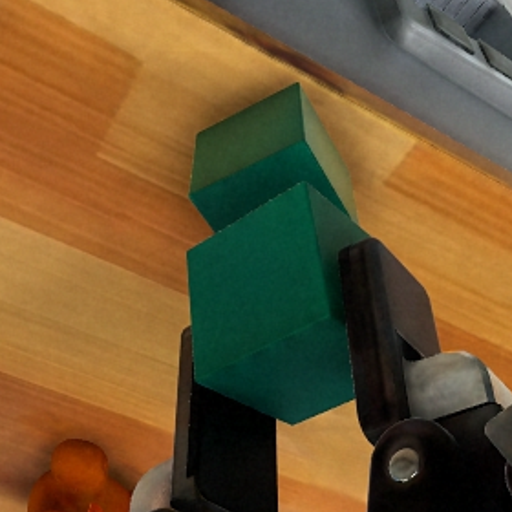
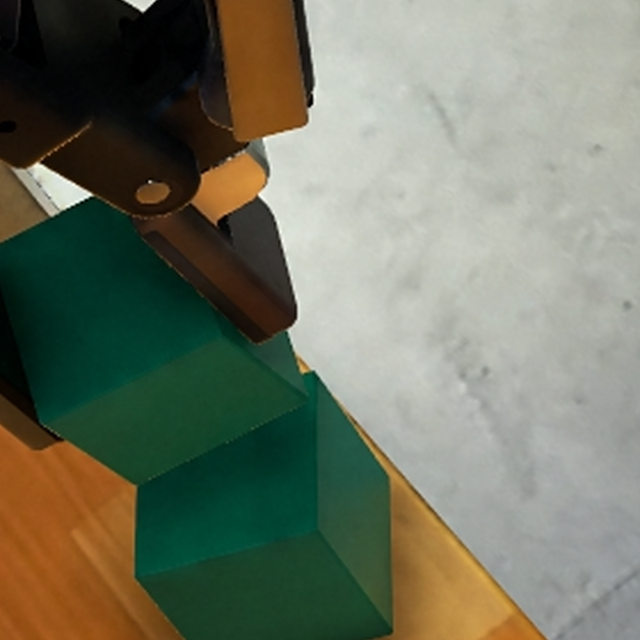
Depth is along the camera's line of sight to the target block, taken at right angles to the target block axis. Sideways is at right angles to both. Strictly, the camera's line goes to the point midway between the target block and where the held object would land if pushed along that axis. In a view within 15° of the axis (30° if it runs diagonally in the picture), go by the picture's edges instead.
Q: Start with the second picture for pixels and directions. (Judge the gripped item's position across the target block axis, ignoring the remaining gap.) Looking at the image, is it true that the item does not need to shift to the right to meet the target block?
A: Yes
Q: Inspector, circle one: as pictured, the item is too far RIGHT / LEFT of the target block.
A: Right
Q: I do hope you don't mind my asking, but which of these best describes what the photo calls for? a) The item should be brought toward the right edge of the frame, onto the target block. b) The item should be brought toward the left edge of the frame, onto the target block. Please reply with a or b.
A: b
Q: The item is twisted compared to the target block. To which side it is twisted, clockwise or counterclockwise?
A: Counterclockwise
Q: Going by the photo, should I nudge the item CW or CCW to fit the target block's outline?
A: Nudge it 10° CW.
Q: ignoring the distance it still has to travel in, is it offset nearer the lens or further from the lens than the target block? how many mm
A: further from the lens, 2.2 mm
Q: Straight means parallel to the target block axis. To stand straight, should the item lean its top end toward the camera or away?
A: away
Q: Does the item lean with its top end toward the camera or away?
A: toward
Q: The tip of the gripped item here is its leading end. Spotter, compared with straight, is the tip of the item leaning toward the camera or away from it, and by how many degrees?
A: Away from the camera, 13°
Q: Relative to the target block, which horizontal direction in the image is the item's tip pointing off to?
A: Right
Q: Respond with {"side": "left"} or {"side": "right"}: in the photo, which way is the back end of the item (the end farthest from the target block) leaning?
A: {"side": "left"}
